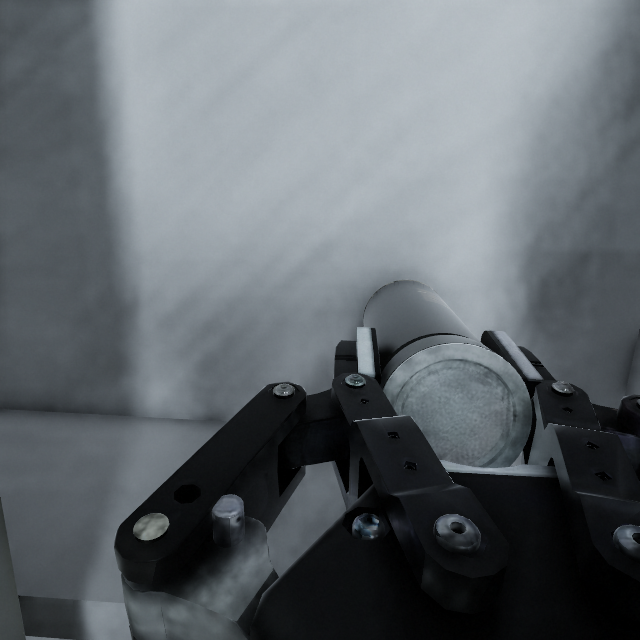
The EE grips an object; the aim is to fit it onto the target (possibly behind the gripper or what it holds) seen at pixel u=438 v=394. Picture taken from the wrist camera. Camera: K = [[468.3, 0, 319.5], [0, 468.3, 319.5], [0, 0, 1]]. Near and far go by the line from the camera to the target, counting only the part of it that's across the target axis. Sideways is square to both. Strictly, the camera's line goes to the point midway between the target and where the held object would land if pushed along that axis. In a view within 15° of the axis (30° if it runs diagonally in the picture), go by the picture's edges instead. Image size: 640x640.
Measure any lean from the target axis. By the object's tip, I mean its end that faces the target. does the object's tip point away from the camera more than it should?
yes
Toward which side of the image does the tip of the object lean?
Left
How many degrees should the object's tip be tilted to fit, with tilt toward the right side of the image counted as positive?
3°
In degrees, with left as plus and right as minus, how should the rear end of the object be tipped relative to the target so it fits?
+3°
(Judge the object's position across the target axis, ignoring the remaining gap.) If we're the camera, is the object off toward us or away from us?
toward us
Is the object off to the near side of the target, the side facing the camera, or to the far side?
near
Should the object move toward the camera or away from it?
away
